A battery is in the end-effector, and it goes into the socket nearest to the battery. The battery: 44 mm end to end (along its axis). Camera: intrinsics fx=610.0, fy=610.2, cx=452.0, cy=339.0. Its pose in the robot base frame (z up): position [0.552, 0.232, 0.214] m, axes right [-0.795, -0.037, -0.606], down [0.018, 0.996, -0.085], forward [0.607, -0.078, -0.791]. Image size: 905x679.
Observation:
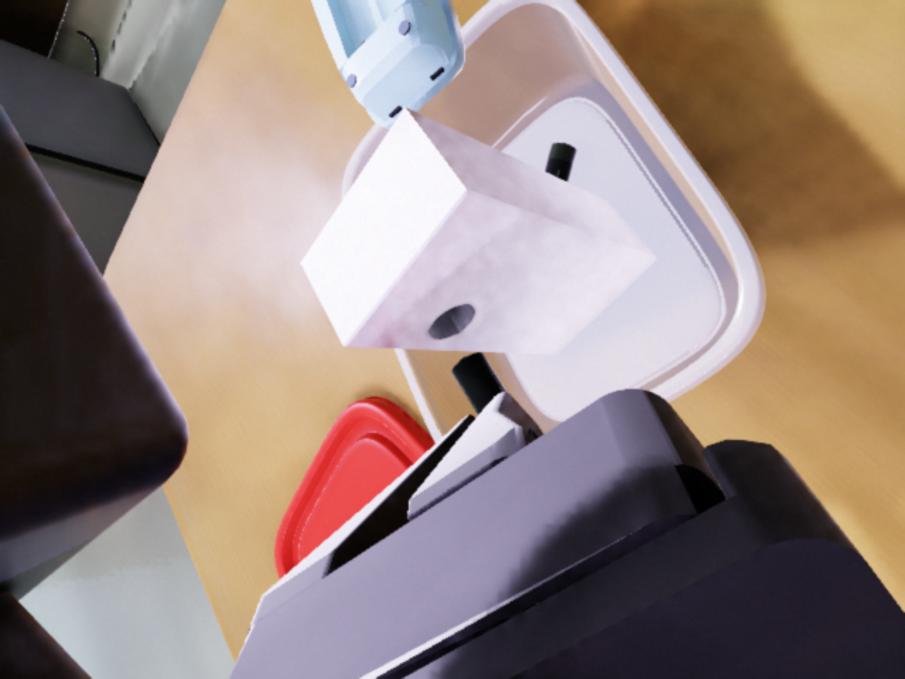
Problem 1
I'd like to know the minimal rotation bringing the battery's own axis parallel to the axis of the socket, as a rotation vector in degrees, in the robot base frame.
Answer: [5, 4, 4]
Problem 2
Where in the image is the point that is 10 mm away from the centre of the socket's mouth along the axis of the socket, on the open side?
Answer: (469, 349)
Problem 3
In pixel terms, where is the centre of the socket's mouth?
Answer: (452, 322)
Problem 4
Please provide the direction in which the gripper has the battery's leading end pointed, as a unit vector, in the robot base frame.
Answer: [0.58, -0.81, 0.12]
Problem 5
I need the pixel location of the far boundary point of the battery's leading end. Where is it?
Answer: (467, 362)
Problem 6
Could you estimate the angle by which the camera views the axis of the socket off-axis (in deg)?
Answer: 62 deg
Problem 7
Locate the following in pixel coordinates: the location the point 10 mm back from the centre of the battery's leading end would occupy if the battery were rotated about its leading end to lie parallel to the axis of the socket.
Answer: (482, 386)
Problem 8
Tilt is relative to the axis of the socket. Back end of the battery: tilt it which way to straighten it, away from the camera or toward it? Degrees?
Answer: Toward the camera, 8°
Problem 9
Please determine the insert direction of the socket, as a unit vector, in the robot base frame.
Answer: [0.63, -0.77, 0.00]
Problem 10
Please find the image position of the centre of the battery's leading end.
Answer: (464, 358)
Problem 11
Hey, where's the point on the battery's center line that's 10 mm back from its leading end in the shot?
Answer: (482, 387)
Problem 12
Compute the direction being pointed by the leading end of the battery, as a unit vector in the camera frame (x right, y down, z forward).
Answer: [-0.50, -0.80, 0.32]
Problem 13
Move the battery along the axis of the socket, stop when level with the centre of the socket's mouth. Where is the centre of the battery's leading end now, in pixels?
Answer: (445, 327)
